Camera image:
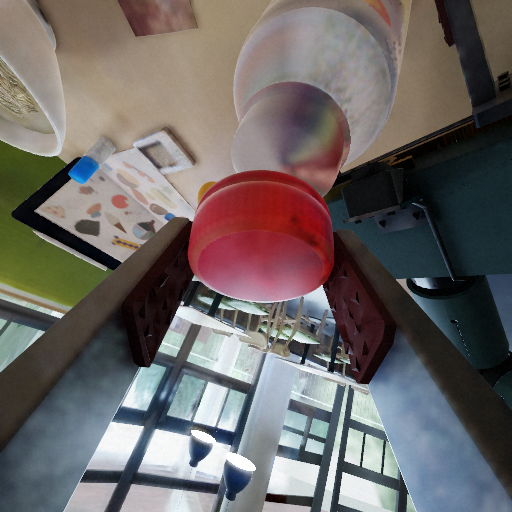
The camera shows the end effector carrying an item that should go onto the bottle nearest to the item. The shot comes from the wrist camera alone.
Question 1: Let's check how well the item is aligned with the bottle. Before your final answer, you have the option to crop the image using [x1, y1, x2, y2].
[190, 80, 430, 320]
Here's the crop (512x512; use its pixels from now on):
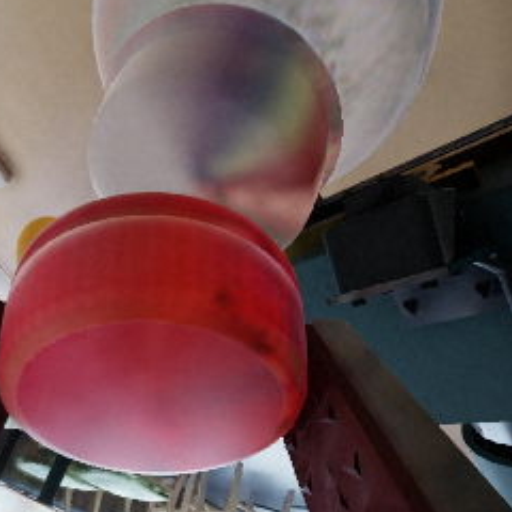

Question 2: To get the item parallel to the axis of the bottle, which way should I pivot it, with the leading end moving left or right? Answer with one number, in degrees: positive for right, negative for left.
13

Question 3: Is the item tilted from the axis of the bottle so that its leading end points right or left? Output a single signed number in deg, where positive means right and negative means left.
-13

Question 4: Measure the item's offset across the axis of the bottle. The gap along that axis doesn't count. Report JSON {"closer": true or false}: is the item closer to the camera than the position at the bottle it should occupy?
{"closer": false}

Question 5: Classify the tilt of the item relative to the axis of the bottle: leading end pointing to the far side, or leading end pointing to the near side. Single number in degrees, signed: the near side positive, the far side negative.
-15

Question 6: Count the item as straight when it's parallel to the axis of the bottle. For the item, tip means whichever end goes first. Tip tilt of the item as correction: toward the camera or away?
As correction, the tip should be tilted 15° toward the camera.
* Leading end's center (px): x=154, y=314
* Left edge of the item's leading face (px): x=13, y=282
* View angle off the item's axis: 46°
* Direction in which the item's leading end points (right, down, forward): [0.06, -0.80, 0.60]
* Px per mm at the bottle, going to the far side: 4.9
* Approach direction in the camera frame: [0.33, -0.85, 0.41]
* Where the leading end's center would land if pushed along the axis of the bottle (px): x=193, y=216
